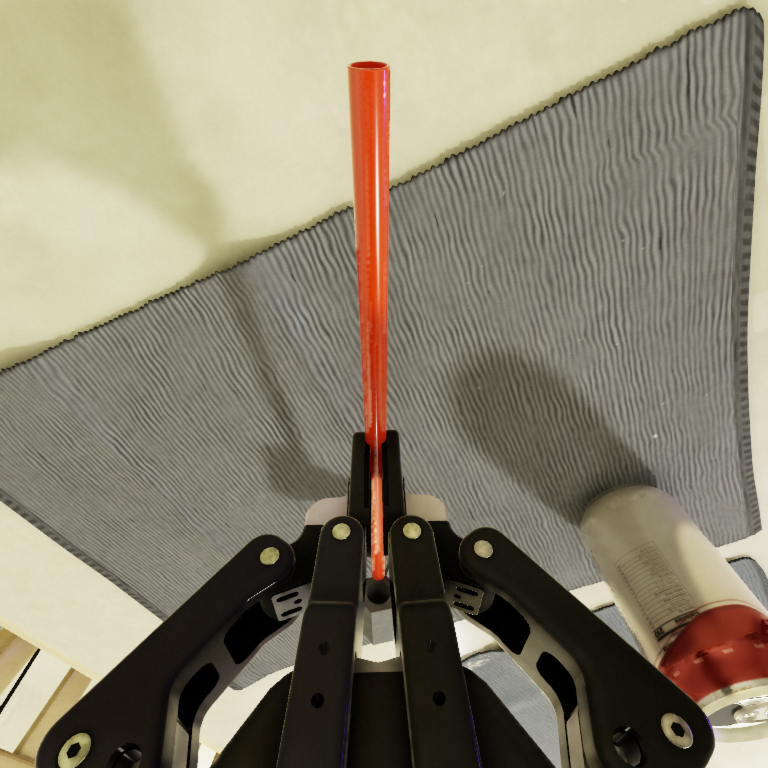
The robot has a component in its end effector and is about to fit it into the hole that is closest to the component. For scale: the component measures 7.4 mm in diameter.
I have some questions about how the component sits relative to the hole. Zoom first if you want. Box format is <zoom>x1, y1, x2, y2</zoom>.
<zoom>330, 530, 430, 630</zoom>
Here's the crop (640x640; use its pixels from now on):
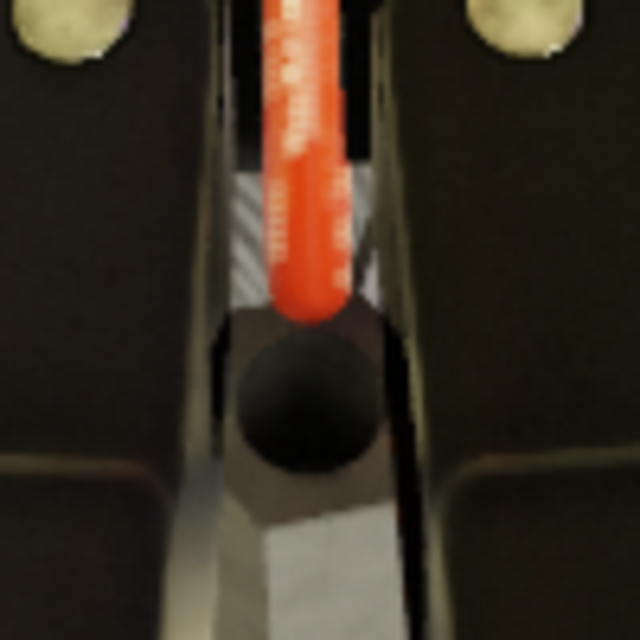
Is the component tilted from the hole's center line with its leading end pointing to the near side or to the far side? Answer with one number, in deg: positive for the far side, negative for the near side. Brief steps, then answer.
If it were straight, the component would be seen about 35° from end-on
It's seen about 20° from end-on
Its rear end leans 35 - 20 = 15° to the near side, so its leading end points to the far side
Answer: 15
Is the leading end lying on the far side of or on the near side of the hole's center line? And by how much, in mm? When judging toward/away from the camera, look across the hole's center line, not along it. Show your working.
Leading end at (308, 279), hole at (311, 402)
Gap along the axis ≈ 3.4 mm
Pushed straight in, it lands at (309, 303)
Its miss has a component of 98.5 px to the far side
Scale that way ≈ 10.72 px/mm
Offset = 98.5 / 10.72 = 9.2 mm
Answer: Far side, 9.2 mm
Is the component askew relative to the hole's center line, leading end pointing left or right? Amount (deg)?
0°
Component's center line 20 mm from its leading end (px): (307, 187)
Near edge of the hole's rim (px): (313, 475)
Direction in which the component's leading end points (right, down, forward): [0.00, 0.70, 0.72]
